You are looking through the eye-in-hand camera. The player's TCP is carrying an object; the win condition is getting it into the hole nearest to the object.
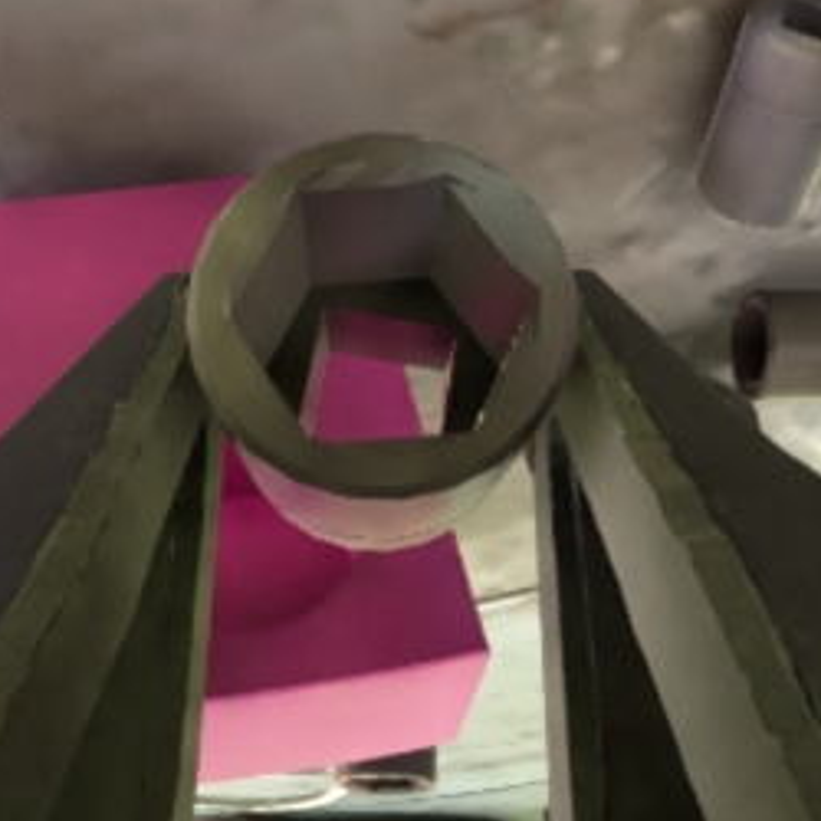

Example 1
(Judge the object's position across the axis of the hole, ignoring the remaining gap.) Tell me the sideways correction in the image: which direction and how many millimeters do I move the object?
Left, 16.3 mm

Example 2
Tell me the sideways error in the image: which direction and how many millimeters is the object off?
Right, 16.3 mm

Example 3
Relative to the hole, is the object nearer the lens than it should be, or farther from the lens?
Nearer

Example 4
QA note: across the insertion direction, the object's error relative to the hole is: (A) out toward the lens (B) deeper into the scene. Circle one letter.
A

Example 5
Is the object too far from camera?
No

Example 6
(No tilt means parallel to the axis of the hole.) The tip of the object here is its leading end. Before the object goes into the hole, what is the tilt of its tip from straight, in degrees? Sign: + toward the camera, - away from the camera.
-20°

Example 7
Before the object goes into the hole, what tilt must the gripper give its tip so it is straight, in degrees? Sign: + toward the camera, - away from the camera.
+20°

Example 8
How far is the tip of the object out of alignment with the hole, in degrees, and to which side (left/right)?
3 degrees, right
